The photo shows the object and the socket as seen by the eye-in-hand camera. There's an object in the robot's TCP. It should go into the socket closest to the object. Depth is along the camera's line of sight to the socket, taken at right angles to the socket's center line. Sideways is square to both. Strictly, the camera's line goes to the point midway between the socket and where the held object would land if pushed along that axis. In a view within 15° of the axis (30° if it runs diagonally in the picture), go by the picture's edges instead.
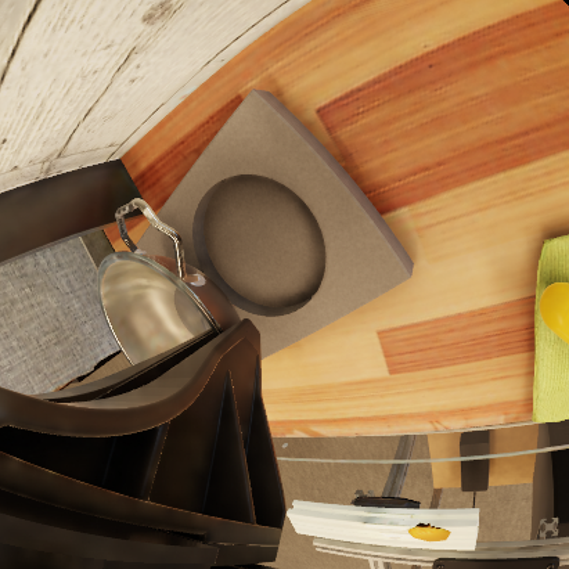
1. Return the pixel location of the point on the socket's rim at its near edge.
[307, 206]
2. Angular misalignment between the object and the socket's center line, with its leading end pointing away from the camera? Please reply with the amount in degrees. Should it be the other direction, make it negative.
-9.6
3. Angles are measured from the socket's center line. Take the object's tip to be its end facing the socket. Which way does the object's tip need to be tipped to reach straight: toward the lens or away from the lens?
Away from the lens, by 9.6°.
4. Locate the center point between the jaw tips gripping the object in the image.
[241, 326]
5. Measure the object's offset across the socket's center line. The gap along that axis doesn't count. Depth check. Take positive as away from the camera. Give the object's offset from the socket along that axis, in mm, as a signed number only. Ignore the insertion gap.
+27.9
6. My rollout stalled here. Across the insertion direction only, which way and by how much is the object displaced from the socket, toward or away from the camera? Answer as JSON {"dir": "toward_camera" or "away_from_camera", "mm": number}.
{"dir": "away_from_camera", "mm": 27.9}
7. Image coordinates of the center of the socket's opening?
[253, 249]
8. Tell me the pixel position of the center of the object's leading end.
[201, 314]
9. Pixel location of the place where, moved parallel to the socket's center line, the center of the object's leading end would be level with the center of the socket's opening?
[233, 289]
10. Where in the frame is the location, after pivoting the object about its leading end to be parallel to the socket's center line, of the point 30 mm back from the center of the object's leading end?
[163, 344]
